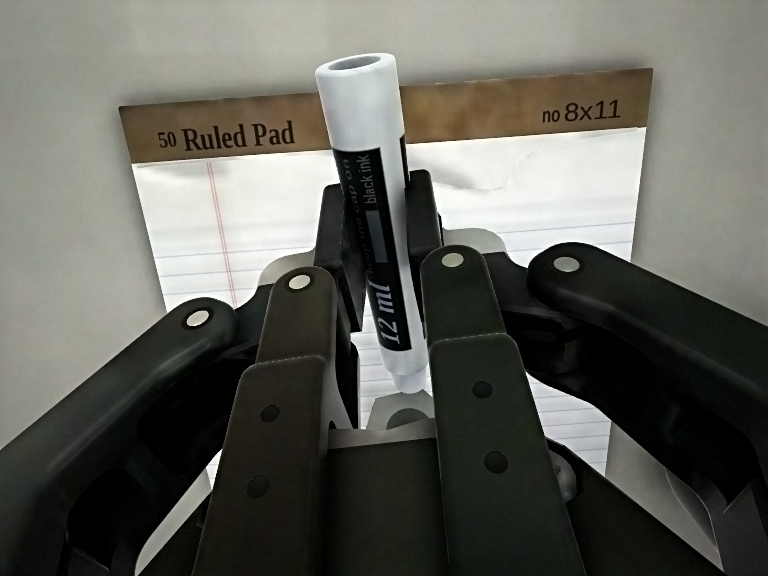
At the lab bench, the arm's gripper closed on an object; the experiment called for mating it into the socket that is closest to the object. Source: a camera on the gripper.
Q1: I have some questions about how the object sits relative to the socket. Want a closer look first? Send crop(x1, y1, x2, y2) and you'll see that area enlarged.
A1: crop(300, 200, 560, 460)
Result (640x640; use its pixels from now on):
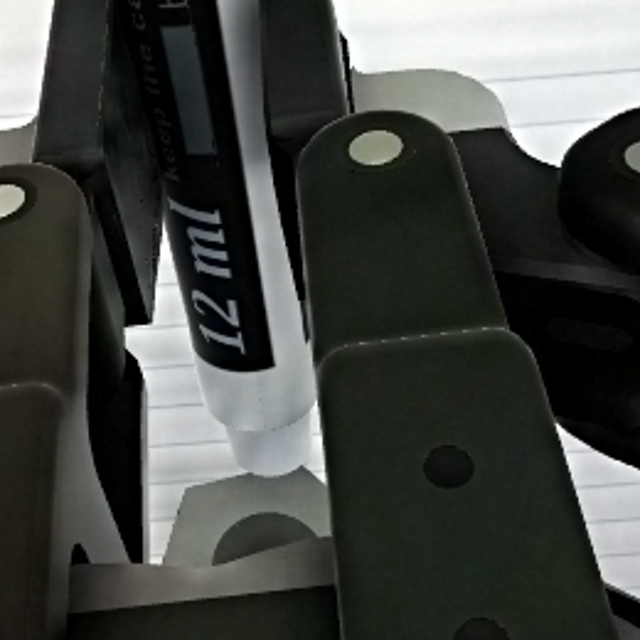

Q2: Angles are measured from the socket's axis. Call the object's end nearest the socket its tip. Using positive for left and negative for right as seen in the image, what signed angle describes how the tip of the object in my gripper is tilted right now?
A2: -7.6°

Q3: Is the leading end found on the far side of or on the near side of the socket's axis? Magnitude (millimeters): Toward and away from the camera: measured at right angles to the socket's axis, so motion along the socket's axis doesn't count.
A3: Far side, 10.0 mm

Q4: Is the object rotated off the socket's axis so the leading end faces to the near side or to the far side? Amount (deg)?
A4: Near side, 10.9°

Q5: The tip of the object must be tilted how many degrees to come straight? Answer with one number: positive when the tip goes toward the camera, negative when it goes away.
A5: -10.9°

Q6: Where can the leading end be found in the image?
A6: [271, 443]

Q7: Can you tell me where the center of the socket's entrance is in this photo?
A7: [270, 567]

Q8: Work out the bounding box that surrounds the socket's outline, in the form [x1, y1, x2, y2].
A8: [211, 512, 328, 626]

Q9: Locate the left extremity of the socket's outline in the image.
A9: [211, 564]

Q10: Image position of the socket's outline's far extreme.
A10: [271, 512]

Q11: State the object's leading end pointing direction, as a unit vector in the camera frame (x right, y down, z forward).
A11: [0.15, 0.78, 0.61]

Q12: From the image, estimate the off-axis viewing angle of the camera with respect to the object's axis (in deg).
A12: 40.3°

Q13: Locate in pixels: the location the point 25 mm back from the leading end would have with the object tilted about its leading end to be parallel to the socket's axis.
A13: [274, 347]
